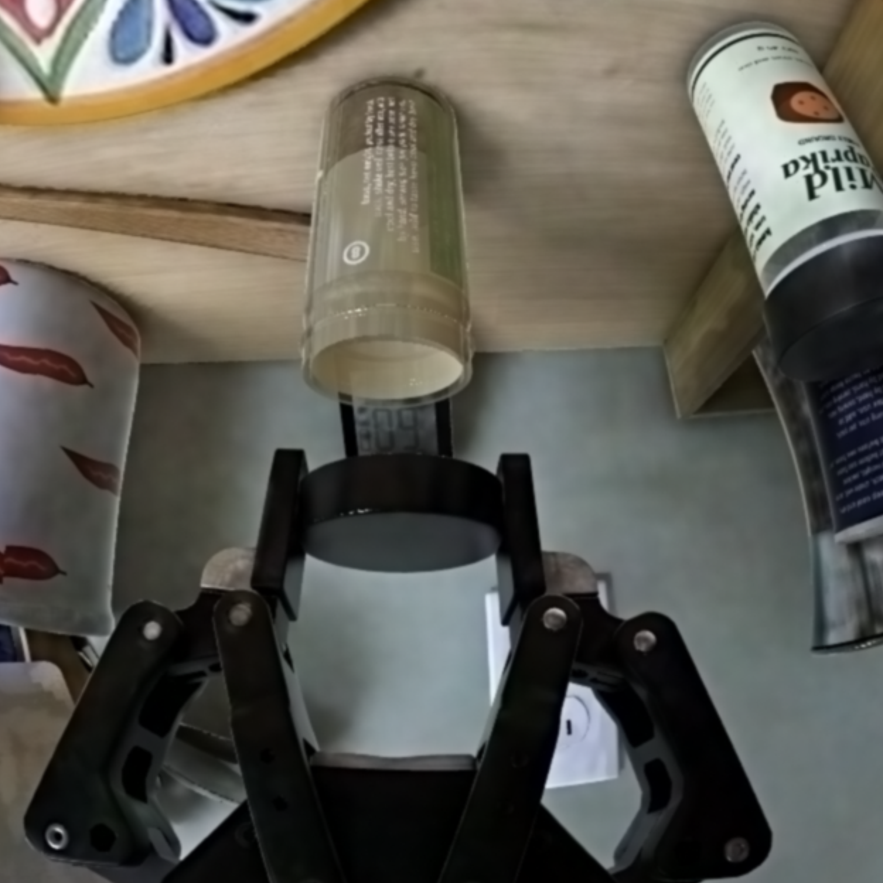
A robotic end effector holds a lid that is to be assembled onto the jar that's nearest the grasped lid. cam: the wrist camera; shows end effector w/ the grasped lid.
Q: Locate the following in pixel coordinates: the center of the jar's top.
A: [386, 377]

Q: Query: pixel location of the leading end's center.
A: [400, 496]

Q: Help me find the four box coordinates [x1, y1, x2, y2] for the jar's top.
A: [302, 337, 472, 408]

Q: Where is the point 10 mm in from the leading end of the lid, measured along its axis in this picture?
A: [400, 535]

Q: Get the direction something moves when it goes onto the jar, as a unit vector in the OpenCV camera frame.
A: [-0.02, -0.89, 0.46]

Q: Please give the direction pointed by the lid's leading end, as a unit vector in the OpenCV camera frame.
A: [-0.01, -0.81, 0.58]

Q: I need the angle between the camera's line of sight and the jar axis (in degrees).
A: 66°

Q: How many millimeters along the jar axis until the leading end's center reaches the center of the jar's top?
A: 33 mm

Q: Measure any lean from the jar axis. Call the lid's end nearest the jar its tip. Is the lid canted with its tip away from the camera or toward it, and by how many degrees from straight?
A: Tip away from the camera, 9°

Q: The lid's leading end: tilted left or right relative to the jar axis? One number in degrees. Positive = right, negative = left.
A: +1

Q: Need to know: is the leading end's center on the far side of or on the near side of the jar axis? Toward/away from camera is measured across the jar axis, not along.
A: Near side
